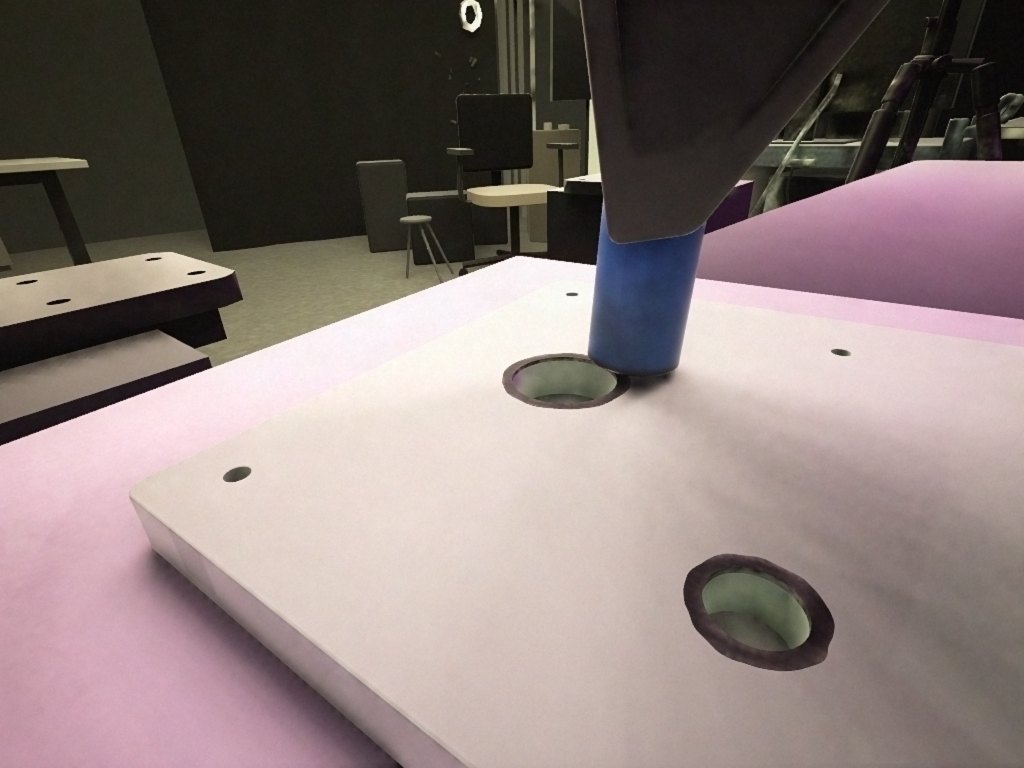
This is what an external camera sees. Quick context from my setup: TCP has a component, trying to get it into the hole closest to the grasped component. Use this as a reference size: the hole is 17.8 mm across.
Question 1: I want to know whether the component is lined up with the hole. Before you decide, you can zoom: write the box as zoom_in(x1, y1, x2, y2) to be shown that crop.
zoom_in(400, 110, 840, 550)
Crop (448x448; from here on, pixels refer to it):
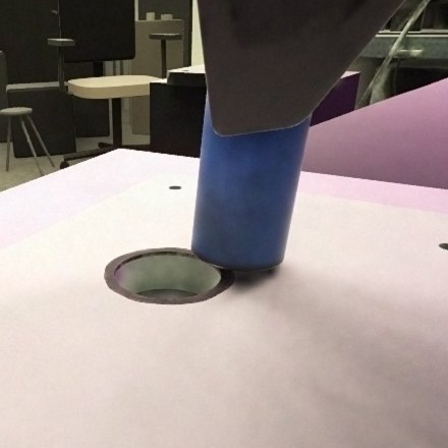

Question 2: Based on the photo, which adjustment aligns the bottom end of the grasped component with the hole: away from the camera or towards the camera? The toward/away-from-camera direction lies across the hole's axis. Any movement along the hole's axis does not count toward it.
Towards

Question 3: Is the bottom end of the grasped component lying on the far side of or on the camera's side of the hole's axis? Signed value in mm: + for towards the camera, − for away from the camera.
-5.5

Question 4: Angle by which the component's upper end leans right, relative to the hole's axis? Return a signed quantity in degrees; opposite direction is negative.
+4

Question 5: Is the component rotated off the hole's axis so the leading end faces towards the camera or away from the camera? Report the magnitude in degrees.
1 deg towards
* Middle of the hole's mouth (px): (166, 273)
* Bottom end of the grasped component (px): (236, 253)
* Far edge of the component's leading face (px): (234, 236)
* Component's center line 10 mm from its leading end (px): (244, 198)
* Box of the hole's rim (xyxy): [114, 251, 221, 298]
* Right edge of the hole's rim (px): (221, 275)
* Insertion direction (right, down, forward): [0.03, 0.89, 0.45]
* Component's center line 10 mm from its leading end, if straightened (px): (240, 198)
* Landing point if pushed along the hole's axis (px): (235, 262)
